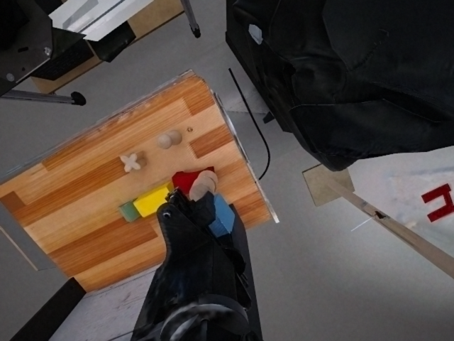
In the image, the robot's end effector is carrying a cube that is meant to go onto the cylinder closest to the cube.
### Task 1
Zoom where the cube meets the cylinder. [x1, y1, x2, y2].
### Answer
[160, 140, 270, 250]
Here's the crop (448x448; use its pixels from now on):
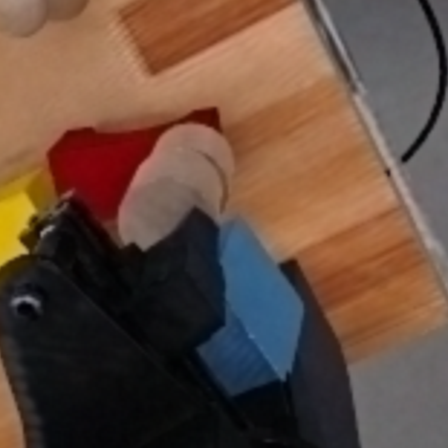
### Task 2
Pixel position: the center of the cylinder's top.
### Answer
(166, 224)
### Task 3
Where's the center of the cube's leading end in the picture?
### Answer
(224, 280)
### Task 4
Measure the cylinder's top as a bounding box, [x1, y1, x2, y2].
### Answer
[117, 177, 216, 269]
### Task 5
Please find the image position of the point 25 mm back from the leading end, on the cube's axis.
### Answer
(200, 346)
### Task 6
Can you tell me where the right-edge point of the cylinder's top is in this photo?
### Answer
(215, 235)
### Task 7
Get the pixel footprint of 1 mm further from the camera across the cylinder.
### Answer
3.2
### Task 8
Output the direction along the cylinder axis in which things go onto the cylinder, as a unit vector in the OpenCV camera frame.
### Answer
[0.01, -0.26, 0.97]
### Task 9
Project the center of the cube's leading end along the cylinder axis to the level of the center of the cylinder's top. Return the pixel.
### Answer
(231, 229)
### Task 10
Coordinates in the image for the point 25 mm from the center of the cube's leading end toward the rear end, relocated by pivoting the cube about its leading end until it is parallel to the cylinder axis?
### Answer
(217, 331)
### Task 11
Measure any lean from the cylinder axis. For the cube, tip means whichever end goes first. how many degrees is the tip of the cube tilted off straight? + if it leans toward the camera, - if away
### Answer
+11°
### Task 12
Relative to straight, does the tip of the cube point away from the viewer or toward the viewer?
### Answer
toward
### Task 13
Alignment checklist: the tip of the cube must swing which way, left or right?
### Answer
left
